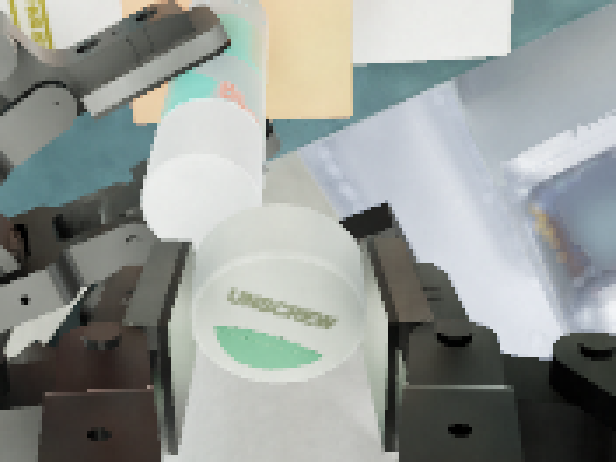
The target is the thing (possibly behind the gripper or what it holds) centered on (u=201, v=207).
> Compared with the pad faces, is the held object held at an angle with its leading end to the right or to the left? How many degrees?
0°

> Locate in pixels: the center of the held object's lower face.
(278, 273)

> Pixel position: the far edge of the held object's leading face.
(271, 335)

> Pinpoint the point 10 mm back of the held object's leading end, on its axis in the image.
(278, 308)

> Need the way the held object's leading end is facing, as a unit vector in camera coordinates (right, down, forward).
[-0.04, -0.45, 0.89]

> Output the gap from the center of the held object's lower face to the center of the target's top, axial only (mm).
17.9

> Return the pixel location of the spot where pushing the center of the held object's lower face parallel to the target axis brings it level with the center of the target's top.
(279, 217)

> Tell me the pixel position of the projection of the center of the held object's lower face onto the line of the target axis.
(193, 262)

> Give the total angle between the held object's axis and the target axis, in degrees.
1
